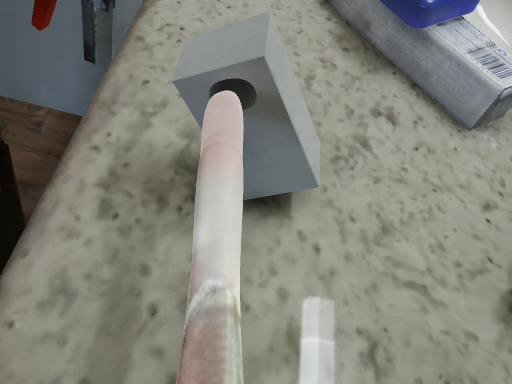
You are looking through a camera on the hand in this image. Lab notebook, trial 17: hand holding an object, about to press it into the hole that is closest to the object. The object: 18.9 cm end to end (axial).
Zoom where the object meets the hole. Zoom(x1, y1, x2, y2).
zoom(160, 50, 300, 190)
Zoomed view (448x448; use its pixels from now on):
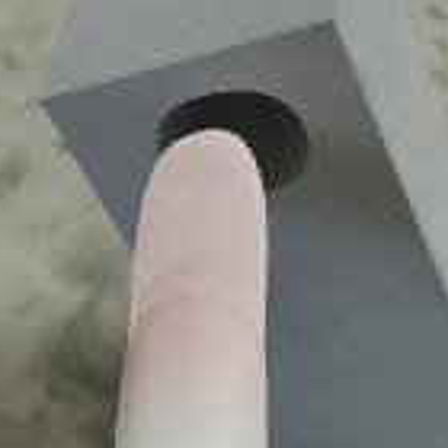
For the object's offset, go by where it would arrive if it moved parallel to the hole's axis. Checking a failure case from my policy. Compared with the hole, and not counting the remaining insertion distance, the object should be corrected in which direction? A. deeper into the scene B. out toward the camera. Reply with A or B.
B
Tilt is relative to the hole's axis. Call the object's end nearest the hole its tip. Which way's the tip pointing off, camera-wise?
Away from the camera.
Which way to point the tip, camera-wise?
Toward the camera.
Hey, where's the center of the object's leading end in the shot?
(206, 150)
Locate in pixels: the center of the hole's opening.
(233, 146)
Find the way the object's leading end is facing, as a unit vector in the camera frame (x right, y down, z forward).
[-0.01, -0.72, 0.69]
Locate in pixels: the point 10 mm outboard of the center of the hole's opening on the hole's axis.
(219, 213)
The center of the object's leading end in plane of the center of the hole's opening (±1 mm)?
Yes
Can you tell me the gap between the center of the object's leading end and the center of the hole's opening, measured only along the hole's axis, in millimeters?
0.7
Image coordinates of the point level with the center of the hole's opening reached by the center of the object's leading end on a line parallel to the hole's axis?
(207, 145)
